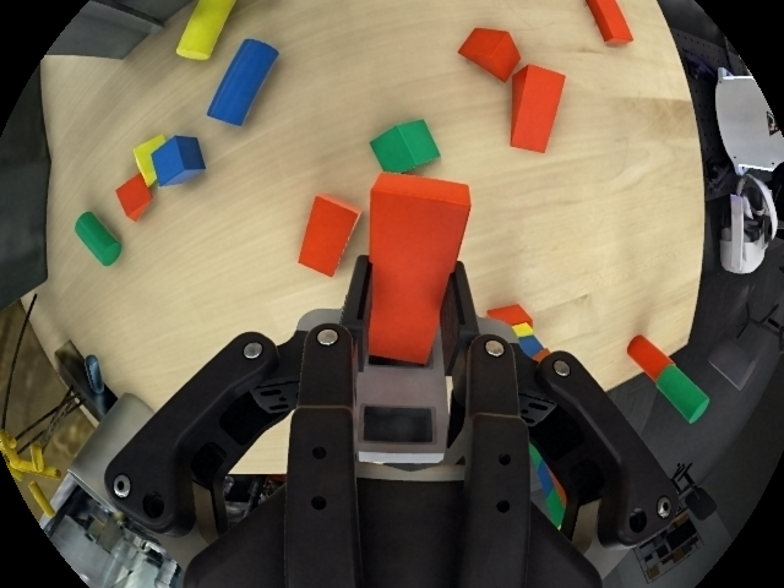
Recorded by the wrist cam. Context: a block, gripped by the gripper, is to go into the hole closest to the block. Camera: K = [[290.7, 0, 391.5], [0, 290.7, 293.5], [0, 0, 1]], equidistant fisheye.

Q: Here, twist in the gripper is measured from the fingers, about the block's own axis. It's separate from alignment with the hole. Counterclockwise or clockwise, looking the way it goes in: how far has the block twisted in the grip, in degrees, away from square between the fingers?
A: clockwise, 7 degrees

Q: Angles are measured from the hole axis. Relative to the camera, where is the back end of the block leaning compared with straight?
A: Away from the camera

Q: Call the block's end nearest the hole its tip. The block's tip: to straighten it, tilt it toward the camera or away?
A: Away, by 2°.

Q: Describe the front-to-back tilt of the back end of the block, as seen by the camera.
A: Leaning away from the camera

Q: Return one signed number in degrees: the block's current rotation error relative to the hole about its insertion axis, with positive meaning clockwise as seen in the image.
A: 8

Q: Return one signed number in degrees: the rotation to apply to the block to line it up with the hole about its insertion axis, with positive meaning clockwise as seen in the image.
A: -8

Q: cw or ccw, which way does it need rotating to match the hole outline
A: ccw
